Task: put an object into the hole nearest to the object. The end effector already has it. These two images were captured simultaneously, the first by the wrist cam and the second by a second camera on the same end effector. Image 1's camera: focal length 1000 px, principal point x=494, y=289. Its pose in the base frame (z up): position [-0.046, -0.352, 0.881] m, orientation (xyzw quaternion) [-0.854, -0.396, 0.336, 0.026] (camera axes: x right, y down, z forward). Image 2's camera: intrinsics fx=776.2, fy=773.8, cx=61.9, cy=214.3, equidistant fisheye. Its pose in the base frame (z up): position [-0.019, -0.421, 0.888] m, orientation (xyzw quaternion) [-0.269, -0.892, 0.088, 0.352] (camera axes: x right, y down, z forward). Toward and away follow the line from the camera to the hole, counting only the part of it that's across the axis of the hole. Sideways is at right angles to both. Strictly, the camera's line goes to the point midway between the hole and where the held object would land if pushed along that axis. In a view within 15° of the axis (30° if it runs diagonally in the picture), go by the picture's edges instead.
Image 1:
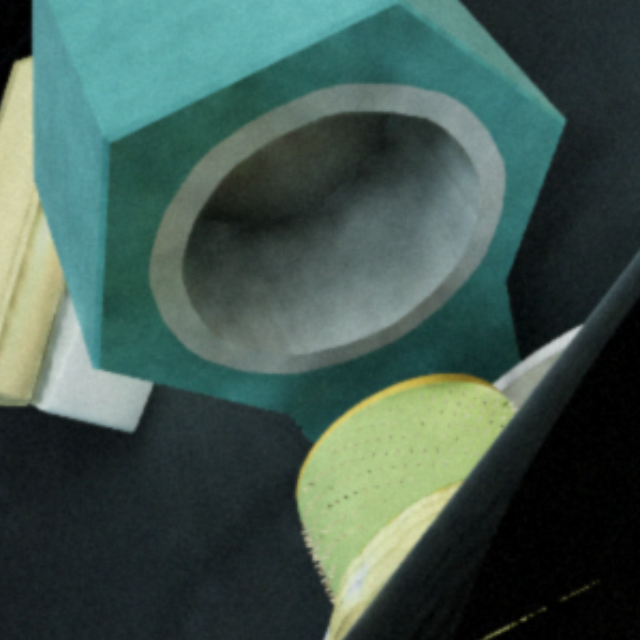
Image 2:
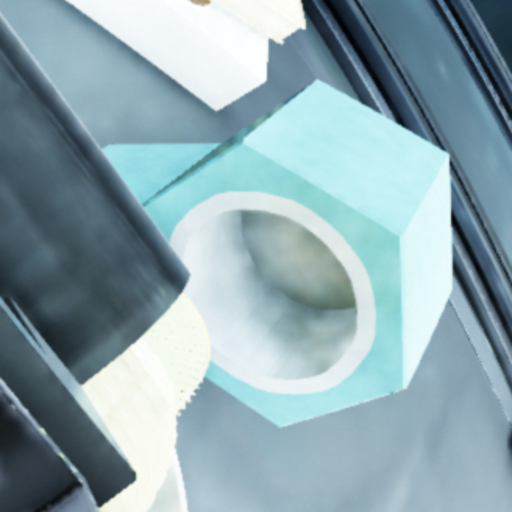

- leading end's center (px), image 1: x=406, y=458
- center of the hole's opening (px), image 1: x=340, y=242
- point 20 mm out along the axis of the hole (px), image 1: x=414, y=369
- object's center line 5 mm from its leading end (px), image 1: x=425, y=493
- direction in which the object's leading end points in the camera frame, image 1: [-0.44, -0.61, 0.66]
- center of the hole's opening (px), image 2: x=264, y=299
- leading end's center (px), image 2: x=141, y=331
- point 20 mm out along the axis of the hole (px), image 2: x=211, y=362
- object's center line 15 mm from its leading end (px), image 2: x=93, y=384
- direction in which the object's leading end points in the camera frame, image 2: [0.54, -0.42, 0.73]
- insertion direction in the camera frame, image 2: [0.61, -0.42, 0.68]
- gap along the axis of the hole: 21.7 mm
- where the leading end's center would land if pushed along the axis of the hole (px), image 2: x=206, y=268
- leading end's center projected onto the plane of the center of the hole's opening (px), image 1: x=332, y=320
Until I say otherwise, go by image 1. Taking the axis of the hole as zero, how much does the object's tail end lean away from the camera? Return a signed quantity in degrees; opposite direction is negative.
-5
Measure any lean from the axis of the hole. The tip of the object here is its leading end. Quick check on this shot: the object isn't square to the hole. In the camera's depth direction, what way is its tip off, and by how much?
Away from the camera, 5°
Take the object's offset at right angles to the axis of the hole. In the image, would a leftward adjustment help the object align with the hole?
No
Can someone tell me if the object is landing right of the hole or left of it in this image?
It's landing left of it.
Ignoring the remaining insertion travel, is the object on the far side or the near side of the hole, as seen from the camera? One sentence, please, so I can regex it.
It is on the far side.
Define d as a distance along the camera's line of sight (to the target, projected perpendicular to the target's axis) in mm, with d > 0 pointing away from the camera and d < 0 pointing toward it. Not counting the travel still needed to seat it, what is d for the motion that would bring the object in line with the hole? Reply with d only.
-11.1
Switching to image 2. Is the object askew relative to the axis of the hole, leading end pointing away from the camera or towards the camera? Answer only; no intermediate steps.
away
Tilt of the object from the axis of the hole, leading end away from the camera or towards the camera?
away
